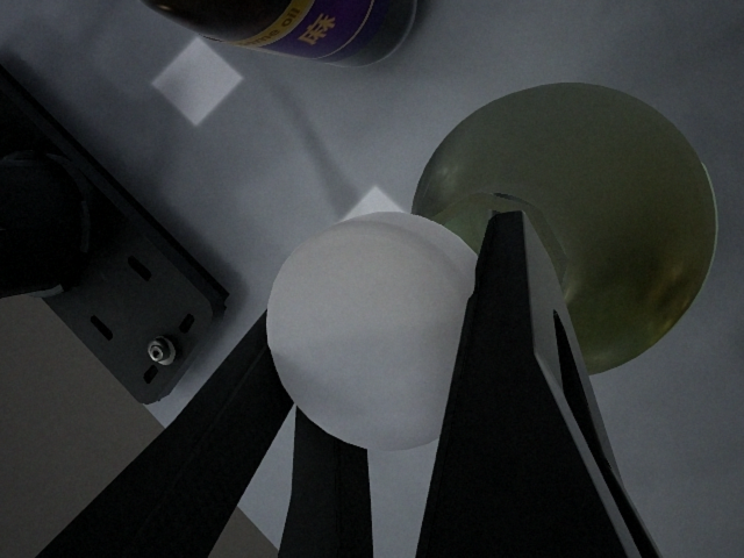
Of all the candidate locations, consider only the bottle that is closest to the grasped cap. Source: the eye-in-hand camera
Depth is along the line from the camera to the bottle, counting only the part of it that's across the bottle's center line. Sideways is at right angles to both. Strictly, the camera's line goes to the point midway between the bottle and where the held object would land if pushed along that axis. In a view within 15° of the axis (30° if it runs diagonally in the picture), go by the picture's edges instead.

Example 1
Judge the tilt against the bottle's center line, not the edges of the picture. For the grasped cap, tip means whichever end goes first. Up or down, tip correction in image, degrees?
Down 3°
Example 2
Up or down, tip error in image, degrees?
Up 3°
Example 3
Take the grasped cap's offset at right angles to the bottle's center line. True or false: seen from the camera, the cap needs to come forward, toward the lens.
True
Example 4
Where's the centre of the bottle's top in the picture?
(479, 274)
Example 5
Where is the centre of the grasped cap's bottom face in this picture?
(398, 318)
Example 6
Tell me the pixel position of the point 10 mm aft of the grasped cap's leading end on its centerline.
(371, 338)
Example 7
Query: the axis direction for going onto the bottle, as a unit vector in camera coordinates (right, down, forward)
[0.39, -0.15, 0.91]
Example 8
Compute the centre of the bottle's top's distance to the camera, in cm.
12.4 cm
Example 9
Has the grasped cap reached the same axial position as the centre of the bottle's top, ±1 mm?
No
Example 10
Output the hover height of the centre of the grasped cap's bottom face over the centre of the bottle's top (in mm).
20 mm
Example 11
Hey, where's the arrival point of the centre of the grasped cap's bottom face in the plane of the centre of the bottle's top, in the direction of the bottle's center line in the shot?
(441, 294)
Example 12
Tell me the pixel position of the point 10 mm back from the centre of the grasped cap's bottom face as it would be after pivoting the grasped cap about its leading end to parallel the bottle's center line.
(371, 334)
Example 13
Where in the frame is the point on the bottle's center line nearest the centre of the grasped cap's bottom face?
(442, 295)
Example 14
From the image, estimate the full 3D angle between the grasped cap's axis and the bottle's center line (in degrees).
4°
